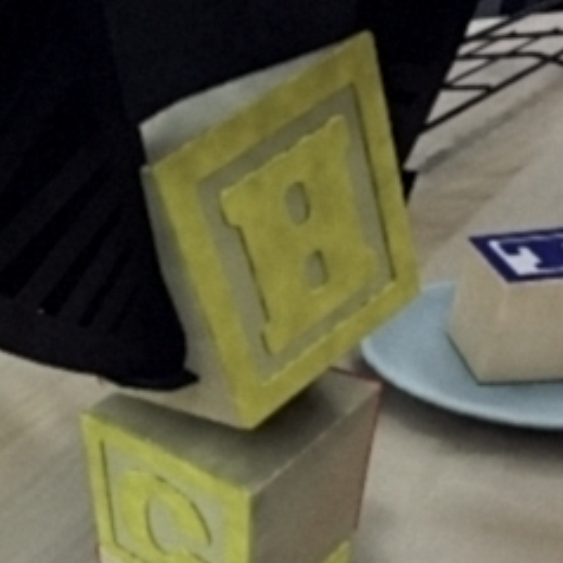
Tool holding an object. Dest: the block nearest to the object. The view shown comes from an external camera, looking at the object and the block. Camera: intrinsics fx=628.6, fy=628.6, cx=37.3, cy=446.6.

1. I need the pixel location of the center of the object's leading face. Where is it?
x=243, y=345
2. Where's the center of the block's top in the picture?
x=226, y=396
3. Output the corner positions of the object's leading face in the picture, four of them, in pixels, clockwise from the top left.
x=101, y=388, x=239, y=288, x=422, y=292, x=249, y=432
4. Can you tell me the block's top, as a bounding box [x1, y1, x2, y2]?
[82, 329, 382, 493]
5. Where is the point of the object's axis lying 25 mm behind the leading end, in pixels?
x=179, y=160
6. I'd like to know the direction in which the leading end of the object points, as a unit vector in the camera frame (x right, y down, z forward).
[0.44, 0.79, 0.44]
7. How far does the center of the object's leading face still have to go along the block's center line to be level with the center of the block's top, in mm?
8 mm
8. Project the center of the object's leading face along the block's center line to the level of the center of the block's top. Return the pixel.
x=241, y=397
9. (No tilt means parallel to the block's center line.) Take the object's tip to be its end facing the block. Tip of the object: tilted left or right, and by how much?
Right by 18°
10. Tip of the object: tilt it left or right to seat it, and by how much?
Left by 18°
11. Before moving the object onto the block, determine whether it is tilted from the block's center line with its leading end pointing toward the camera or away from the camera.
toward
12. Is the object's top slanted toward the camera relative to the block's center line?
no
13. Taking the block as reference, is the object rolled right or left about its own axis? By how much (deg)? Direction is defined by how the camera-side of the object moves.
left, 8°
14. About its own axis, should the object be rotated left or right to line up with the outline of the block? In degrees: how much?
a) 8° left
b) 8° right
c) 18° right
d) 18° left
b
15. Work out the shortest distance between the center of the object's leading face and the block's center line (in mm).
2 mm
